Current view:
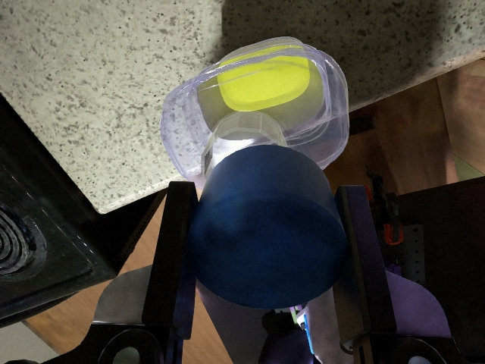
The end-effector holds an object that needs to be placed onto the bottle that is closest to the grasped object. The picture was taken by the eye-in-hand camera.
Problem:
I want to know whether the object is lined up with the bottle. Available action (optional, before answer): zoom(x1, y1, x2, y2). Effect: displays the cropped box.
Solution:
zoom(130, 30, 370, 270)
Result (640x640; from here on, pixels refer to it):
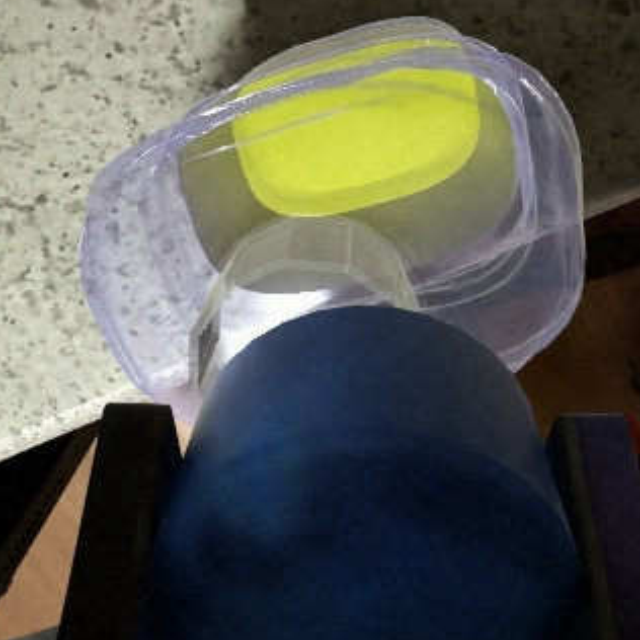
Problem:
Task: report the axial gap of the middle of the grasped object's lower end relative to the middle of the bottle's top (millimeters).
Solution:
22.7
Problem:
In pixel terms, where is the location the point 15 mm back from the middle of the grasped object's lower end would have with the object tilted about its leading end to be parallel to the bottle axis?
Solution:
(363, 527)
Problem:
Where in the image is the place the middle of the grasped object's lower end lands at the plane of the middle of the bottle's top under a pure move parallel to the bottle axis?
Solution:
(362, 375)
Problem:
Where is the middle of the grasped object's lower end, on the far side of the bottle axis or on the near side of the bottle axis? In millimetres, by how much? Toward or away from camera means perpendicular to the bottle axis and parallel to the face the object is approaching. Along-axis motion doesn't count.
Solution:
0.4 mm to the near side
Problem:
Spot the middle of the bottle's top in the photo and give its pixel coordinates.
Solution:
(305, 373)
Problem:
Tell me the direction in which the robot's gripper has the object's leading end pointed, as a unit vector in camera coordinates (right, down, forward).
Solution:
[0.07, -0.53, 0.84]
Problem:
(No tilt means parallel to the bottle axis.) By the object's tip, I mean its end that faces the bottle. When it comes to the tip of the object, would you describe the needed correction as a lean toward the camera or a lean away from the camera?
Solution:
Away
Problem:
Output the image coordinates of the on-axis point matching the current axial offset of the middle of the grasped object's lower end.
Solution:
(294, 452)
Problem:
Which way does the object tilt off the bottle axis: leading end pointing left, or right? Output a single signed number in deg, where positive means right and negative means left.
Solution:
0
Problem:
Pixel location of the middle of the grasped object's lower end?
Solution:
(362, 454)
